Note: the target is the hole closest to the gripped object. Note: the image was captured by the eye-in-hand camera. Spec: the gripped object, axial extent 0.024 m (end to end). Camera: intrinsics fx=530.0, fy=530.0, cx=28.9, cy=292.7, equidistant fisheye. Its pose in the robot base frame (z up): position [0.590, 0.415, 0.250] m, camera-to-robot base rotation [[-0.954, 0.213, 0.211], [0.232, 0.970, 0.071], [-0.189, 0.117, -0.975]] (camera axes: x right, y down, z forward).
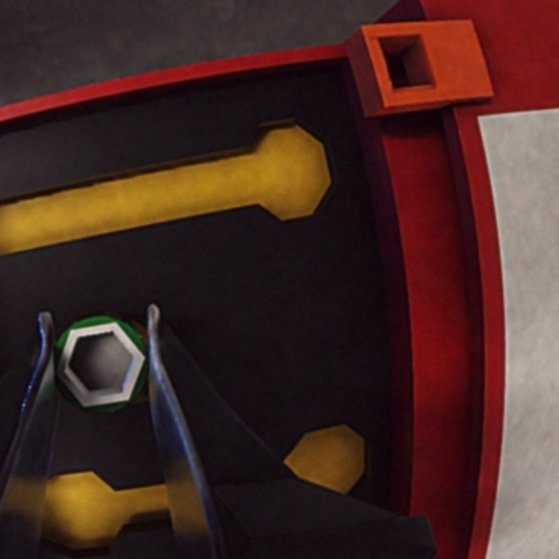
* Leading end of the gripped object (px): (102, 352)
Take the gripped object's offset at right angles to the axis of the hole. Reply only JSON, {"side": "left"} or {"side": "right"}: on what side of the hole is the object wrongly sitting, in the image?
{"side": "left"}
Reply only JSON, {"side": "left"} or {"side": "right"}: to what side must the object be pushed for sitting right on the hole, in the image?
{"side": "right"}
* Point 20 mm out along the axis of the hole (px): (123, 384)
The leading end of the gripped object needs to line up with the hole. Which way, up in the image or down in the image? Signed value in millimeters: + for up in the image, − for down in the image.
-6.0
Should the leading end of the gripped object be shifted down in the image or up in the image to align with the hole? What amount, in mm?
6.0 mm down
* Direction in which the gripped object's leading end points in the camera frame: [0.16, -0.01, 0.99]
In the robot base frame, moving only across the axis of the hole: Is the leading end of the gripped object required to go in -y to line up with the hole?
No
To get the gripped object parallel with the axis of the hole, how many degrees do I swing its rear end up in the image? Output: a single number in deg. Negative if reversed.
-6
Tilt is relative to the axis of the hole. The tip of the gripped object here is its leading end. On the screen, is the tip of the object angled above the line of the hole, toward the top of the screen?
No
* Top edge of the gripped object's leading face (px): (103, 311)
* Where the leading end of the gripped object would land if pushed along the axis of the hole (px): (104, 343)
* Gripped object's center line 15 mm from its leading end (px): (101, 360)
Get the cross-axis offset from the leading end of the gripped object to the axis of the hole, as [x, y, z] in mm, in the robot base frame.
[-4.3, 7.2, 0.0]
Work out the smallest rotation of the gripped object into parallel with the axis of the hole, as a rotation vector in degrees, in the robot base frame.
[-6, 3, 0]
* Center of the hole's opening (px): (124, 364)
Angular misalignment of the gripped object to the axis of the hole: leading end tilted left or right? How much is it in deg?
1 degree left
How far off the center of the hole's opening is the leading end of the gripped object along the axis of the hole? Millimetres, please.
Hard to tell when looking along the axis: roughly 0 to 16 mm. A side view would help.
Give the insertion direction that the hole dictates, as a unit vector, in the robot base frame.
[0.00, 0.00, -1.00]
